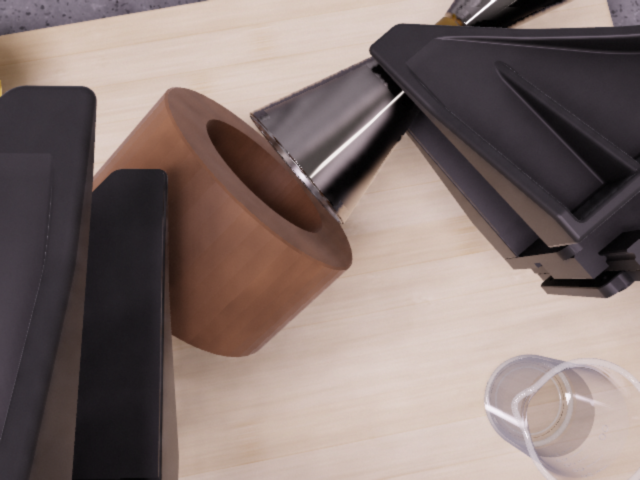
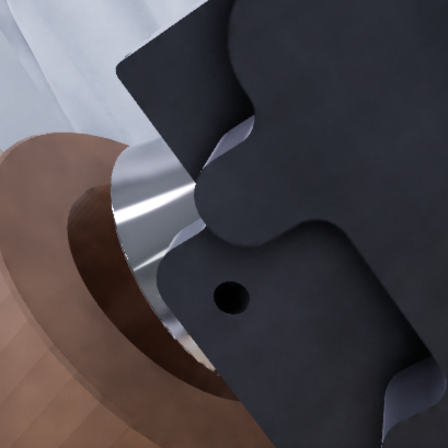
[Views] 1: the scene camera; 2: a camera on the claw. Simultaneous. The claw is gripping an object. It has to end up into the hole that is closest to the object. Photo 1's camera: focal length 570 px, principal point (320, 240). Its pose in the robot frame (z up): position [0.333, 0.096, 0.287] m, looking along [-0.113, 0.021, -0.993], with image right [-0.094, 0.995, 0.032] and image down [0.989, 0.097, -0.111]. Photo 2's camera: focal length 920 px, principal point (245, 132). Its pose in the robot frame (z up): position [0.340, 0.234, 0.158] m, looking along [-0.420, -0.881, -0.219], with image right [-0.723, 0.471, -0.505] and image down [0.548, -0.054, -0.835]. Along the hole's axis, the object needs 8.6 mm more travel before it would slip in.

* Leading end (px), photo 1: (295, 170)
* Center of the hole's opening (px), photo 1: (267, 175)
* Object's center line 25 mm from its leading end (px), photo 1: (355, 119)
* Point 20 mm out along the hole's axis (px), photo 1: (309, 131)
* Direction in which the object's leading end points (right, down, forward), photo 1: [-0.76, 0.65, 0.00]
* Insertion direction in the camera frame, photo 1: [-0.70, 0.66, 0.27]
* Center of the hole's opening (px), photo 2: (186, 284)
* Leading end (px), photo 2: (198, 260)
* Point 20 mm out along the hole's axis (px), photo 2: (254, 209)
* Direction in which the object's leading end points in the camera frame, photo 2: [-0.79, 0.51, 0.33]
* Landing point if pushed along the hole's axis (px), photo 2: (169, 292)
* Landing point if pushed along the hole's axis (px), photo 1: (277, 189)
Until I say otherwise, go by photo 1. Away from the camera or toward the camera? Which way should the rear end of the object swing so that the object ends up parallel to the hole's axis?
Toward
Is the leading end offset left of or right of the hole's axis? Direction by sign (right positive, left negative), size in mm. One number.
5.4
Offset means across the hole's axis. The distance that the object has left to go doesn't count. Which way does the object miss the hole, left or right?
right
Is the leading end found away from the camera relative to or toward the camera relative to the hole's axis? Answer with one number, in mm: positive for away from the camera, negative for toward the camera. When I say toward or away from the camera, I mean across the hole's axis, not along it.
-3.5
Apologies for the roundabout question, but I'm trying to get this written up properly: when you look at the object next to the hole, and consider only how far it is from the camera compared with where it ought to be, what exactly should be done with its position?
Move it farther from the camera
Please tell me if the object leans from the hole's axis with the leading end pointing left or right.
Left
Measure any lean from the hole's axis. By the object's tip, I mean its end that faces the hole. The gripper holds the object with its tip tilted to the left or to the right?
The tip is tilted to the left.
